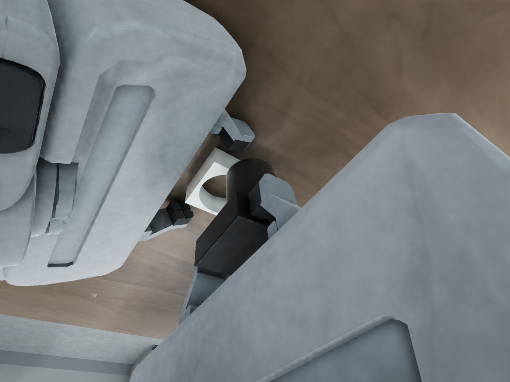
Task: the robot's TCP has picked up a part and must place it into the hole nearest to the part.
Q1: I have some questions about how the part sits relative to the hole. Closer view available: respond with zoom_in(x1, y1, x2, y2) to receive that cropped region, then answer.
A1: zoom_in(150, 30, 390, 270)
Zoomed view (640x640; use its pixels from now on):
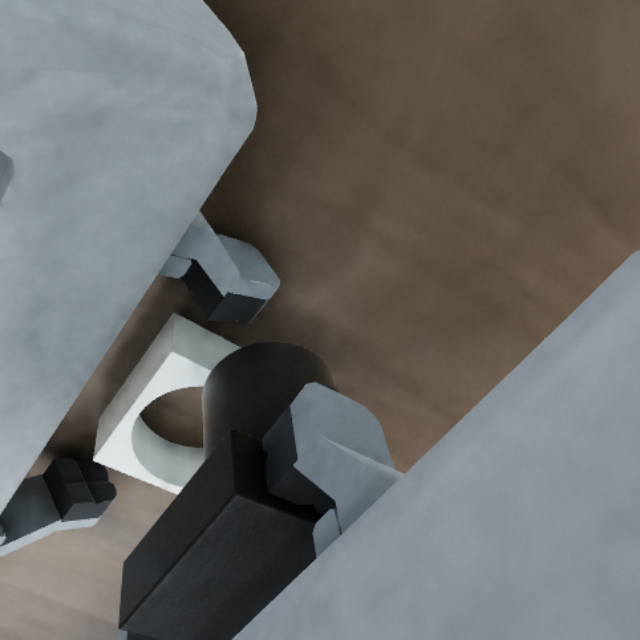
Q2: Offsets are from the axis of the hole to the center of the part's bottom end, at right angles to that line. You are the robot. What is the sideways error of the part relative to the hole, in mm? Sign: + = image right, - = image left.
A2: +19.9 mm
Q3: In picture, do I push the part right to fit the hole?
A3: No
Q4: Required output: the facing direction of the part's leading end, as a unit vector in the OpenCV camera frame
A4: [-0.10, -0.66, 0.74]
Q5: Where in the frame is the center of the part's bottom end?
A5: (269, 395)
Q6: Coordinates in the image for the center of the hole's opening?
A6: (201, 440)
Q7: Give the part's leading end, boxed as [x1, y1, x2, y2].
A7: [202, 340, 336, 444]
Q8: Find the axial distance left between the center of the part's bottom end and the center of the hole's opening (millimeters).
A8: 9.7
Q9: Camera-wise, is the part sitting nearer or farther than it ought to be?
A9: nearer
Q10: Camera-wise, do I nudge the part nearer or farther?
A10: farther
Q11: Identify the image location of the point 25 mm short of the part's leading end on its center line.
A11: (278, 460)
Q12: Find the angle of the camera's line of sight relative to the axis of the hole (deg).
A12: 42
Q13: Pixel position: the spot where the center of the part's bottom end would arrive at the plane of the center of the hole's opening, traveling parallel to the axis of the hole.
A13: (266, 374)
